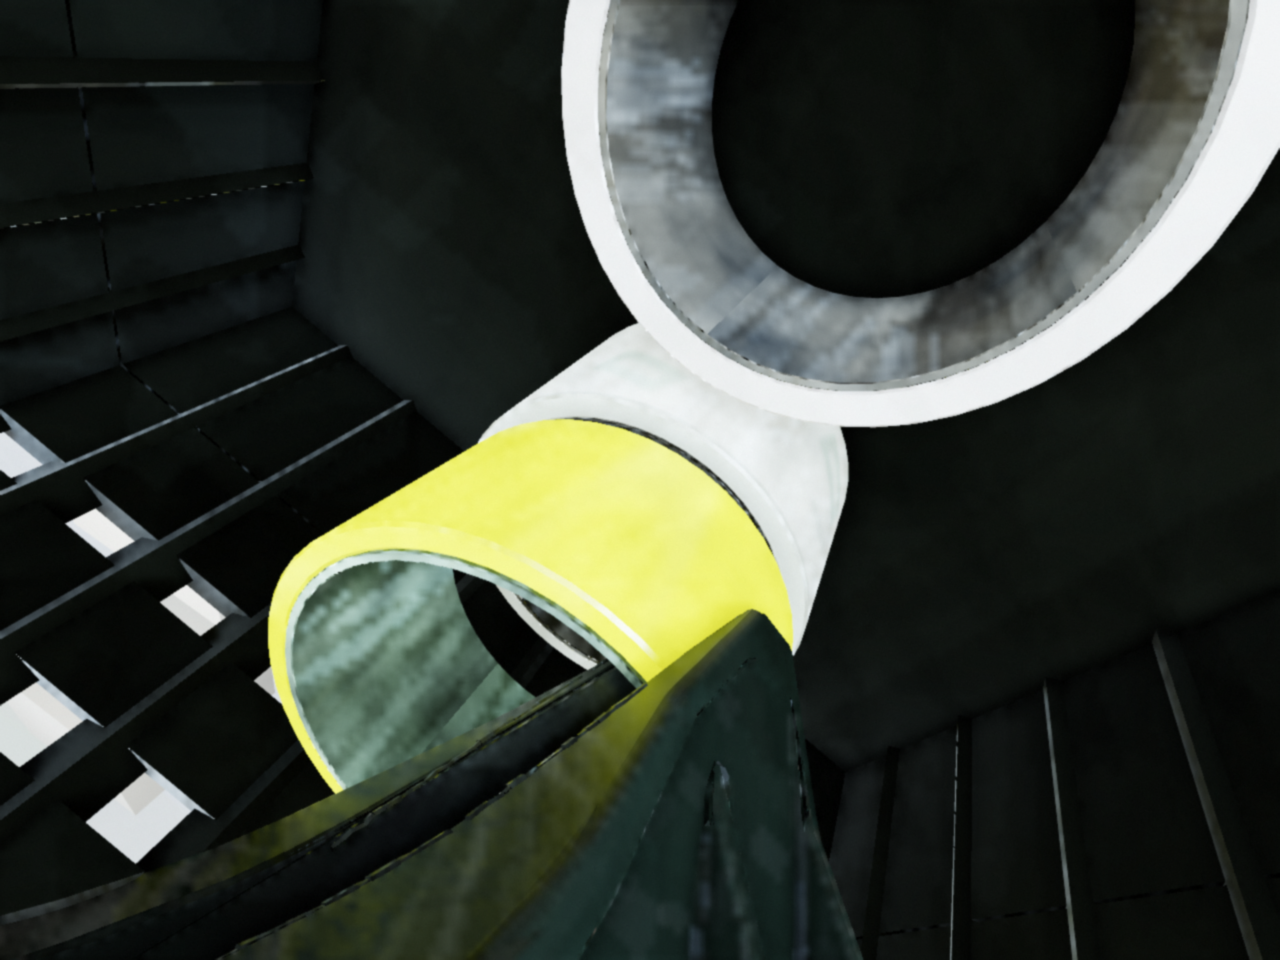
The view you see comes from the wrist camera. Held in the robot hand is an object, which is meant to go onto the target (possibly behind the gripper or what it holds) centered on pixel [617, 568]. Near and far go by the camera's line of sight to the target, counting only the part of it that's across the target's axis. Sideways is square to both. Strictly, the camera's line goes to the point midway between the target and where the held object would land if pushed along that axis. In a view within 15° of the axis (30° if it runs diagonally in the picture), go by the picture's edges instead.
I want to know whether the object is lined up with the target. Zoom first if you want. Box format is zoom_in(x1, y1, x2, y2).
zoom_in(360, 290, 1030, 960)
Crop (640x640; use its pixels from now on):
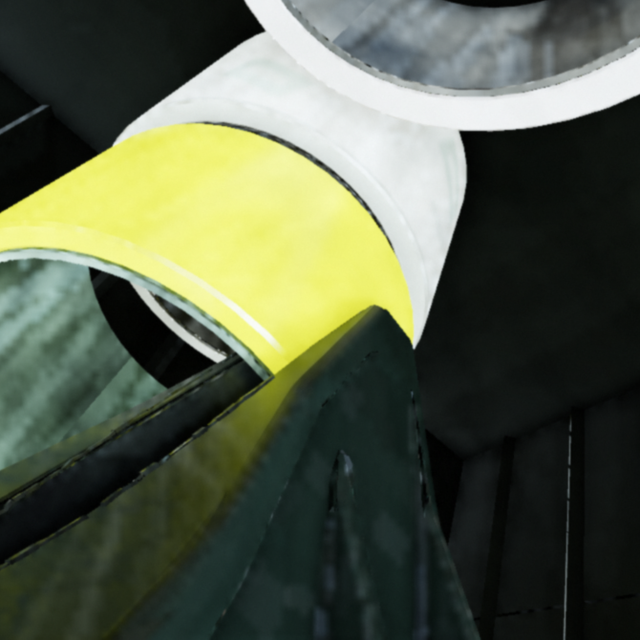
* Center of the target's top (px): (245, 265)
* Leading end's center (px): (223, 301)
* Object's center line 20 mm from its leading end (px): (182, 357)
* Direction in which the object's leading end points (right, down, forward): [0.36, -0.40, 0.85]
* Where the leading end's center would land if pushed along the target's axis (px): (246, 268)
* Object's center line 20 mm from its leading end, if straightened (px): (177, 365)
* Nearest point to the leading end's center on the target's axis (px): (221, 298)
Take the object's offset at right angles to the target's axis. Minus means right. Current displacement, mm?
-0.7 mm
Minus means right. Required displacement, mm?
0.7 mm
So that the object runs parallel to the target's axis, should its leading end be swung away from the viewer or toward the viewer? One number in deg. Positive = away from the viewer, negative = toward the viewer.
-9
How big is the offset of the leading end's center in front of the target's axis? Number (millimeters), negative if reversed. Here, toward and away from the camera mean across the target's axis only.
-0.6
